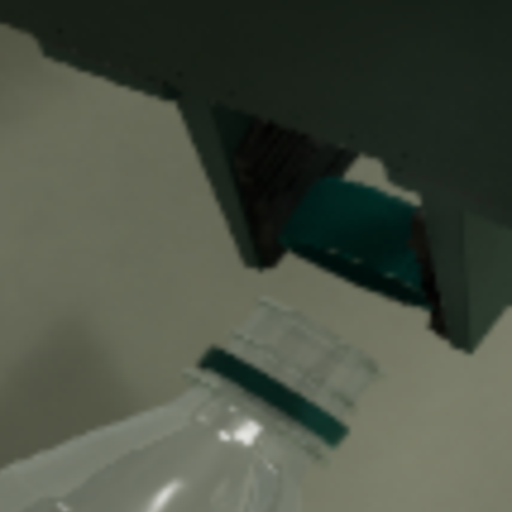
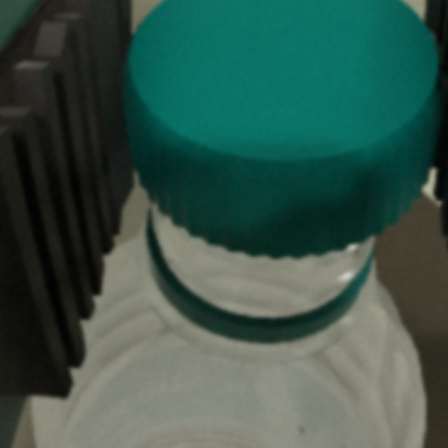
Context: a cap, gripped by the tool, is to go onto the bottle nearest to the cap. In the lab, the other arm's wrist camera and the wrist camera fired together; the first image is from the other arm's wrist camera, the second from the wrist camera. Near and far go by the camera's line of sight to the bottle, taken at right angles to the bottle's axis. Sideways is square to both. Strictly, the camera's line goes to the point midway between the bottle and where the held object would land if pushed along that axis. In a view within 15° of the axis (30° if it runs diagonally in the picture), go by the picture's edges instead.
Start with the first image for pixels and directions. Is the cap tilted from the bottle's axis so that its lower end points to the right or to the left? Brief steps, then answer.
Lower end at (359, 274)
10 mm back along its center line: (392, 222)
If it were straight, that would be at (399, 225)
The difference has a component of 6.7 px to the left
At about 5.66 px/mm, that's 6.7 / 5.66 = 1.2 mm
Its rear end leans asin(1.2 / 10) = 7° that way, so its lower end points to the right
Answer: Right

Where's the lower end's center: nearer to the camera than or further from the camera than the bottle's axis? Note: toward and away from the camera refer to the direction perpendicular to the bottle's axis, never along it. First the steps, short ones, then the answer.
The first image: lower end at (359, 274), bottle at (323, 334)
The second image: lower end at (283, 135), bottle at (272, 172)
Let g be the gap along the axis, d the offset away from the first image's camera, and s the offset to the right in the first image
s ≈ -1.7 mm
In the first image it looks 11.4 mm out along the axis: 1.0 g - 0.07 d = 11.4
In the second image it looks 4.1 mm out along the axis: 0.67 g + 0.66 d + 0.34 s = 4.1
Solving: g = 11.1 mm, d = -4.2 mm
Answer: Nearer

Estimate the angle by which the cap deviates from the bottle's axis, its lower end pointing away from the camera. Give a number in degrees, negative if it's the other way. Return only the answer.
-2

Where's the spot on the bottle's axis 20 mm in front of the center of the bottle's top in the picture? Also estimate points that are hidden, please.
(401, 237)

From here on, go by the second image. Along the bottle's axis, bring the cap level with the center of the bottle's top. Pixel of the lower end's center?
(270, 201)

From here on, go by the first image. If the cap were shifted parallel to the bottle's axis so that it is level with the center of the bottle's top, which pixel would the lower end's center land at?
(316, 327)

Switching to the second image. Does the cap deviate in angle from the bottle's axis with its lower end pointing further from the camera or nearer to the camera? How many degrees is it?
Further, 1 degree
